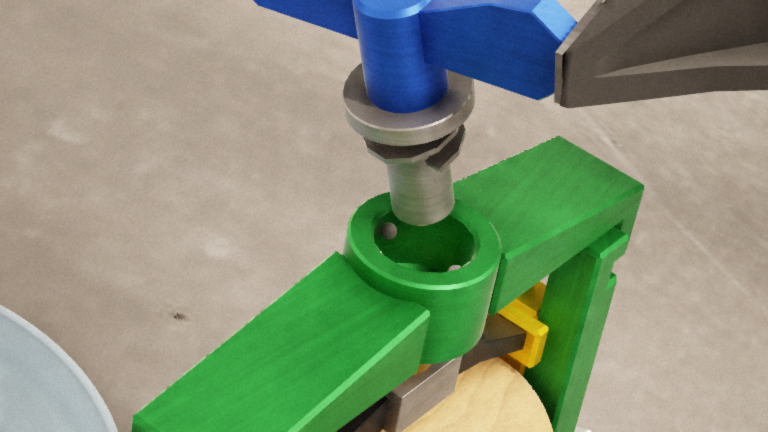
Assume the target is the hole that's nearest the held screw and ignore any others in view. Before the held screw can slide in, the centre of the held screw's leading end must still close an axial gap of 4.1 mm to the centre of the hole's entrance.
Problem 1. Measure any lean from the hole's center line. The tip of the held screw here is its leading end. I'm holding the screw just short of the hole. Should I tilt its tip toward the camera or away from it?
Toward the camera.

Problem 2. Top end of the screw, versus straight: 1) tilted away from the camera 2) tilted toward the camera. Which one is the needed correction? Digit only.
1

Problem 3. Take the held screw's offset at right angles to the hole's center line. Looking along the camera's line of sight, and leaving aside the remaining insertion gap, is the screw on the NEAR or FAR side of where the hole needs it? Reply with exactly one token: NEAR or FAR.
FAR
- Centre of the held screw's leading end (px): (424, 209)
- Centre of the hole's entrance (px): (425, 236)
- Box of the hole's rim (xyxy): [373, 204, 476, 270]
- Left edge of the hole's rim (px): (373, 226)
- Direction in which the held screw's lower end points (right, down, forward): [0.11, 0.73, 0.68]
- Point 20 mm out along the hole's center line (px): (442, 152)
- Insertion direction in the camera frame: [-0.14, 0.78, 0.61]
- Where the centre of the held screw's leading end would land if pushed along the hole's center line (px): (420, 226)
